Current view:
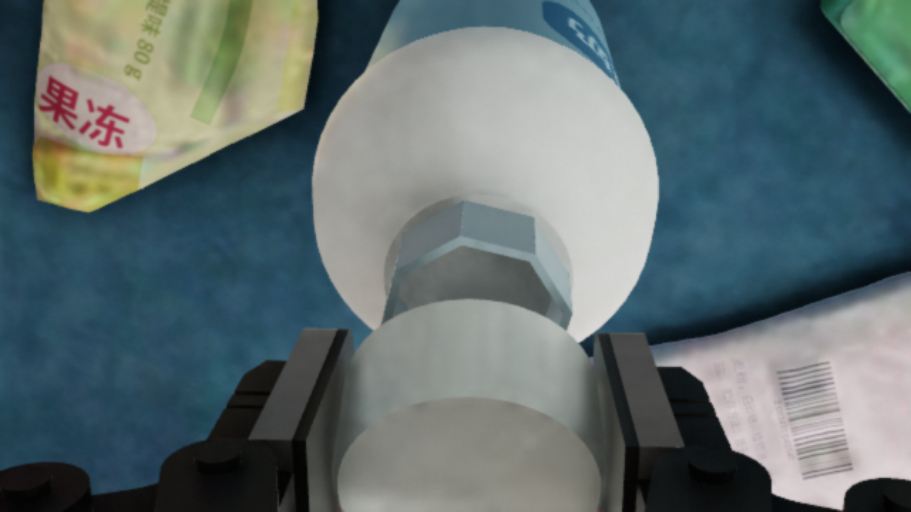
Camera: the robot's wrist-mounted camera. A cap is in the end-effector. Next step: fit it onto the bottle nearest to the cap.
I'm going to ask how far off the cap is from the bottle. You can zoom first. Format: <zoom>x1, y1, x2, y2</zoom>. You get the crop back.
<zoom>210, 112, 610, 512</zoom>
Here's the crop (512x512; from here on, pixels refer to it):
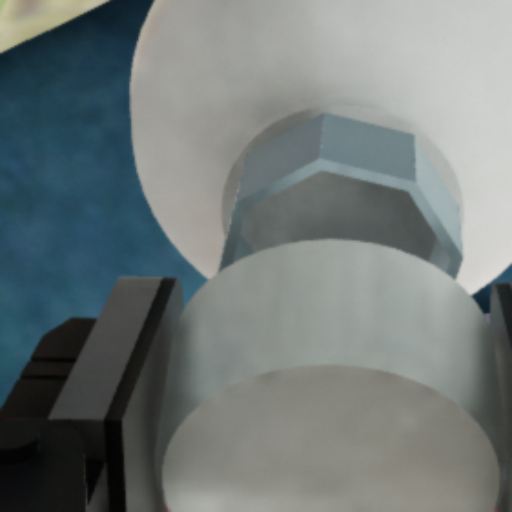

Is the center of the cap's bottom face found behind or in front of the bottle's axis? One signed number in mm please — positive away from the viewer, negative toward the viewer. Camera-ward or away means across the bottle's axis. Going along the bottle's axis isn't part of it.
1.7

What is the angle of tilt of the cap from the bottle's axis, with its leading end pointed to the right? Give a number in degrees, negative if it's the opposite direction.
-2.2

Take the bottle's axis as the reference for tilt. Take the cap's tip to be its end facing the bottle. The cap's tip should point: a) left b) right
b

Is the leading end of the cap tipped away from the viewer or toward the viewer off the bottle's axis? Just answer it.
toward

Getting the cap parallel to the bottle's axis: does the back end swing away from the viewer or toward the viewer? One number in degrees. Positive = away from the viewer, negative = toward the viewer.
-10.7

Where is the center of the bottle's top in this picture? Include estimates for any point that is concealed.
[338, 271]

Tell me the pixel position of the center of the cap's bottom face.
[332, 364]

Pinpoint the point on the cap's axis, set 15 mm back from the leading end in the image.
[331, 468]

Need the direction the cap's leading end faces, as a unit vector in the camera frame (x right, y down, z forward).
[0.02, -0.60, 0.80]

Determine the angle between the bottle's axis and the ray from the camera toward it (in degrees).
30.0°

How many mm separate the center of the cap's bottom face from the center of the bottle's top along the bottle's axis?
17.7 mm

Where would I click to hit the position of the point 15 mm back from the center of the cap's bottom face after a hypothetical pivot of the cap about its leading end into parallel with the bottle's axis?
[327, 447]

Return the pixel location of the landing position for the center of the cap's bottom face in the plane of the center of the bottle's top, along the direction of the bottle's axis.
[338, 283]
